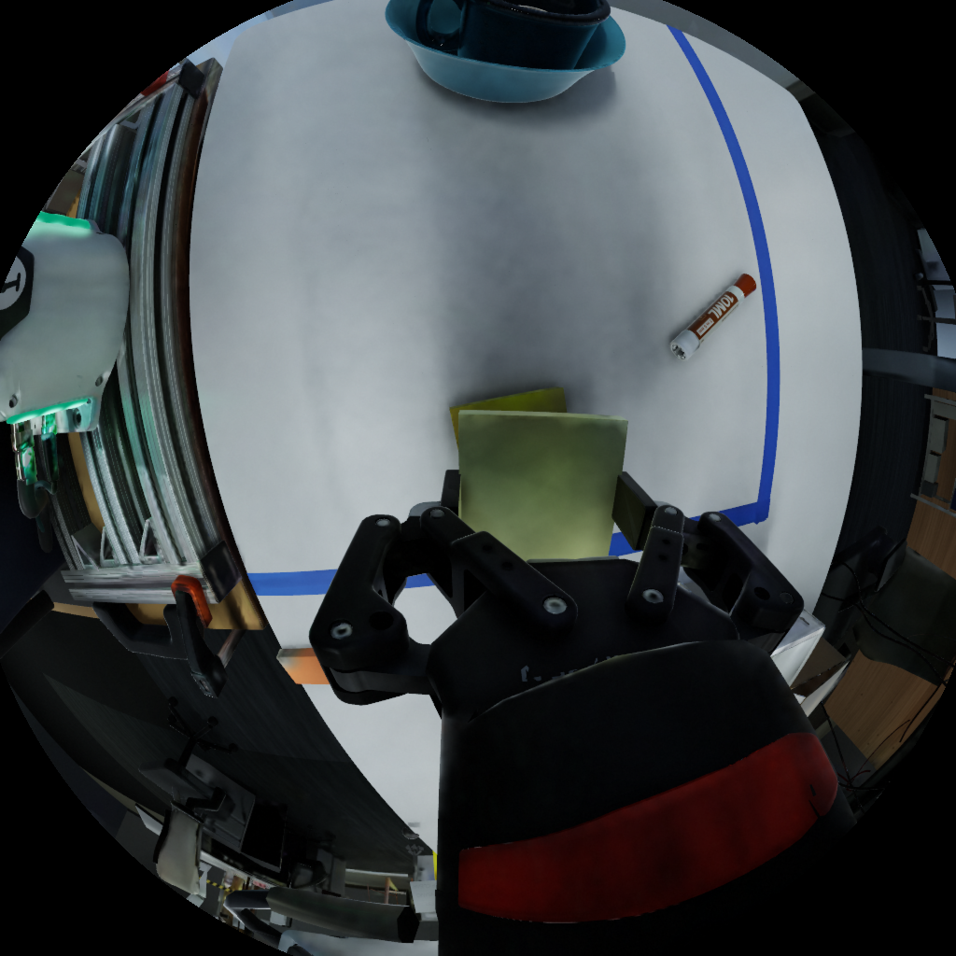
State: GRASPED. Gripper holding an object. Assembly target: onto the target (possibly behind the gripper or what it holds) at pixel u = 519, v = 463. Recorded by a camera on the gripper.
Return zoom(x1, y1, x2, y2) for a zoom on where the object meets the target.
zoom(390, 320, 740, 670)
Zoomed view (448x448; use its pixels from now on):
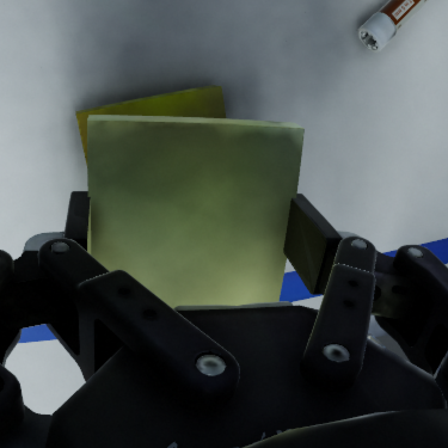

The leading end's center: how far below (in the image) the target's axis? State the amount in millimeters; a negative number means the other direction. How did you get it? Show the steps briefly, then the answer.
Leading end at [190, 216], target at [165, 183]
Gap along the axis ≈ 67.0 mm
Pushed straight on, it lands at [156, 176]
Its miss has a component of 7.9 px toward the top of the picture
Scale that way ≈ 1.86 px/mm
Offset = 7.9 / 1.86 = 4.2 mm
Answer: -4.2

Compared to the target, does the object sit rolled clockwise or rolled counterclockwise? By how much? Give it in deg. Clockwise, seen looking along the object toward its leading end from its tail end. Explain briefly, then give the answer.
Across its leading end, its midline runs from [88, 215] to [284, 217]
Matched to the target, that would run from [90, 235] to [285, 198]
So it's rolled about 12° clockwise
Answer: 12° clockwise

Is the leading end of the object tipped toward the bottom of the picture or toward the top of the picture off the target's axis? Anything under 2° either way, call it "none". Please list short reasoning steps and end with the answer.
Leading end at [190, 216]
10 mm back along its center line: [195, 227]
If it were straight, that would be at [197, 225]
The difference has a component of 1.4 px toward the bottom of the picture
At about 2.62 px/mm, that's 1.4 / 2.62 = 0.5 mm
Its tail end leans asin(0.5 / 10) = 3° that way, so its leading end points toward the top of the picture
Answer: up

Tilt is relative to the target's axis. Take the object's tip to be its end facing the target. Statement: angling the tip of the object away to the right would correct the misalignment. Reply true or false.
false

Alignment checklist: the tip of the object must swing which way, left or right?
left

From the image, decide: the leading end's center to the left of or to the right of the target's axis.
left

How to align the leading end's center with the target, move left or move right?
right
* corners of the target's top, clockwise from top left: [74, 113], [222, 85], [241, 245], [110, 276]
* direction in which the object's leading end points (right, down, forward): [-0.01, -0.34, 0.94]
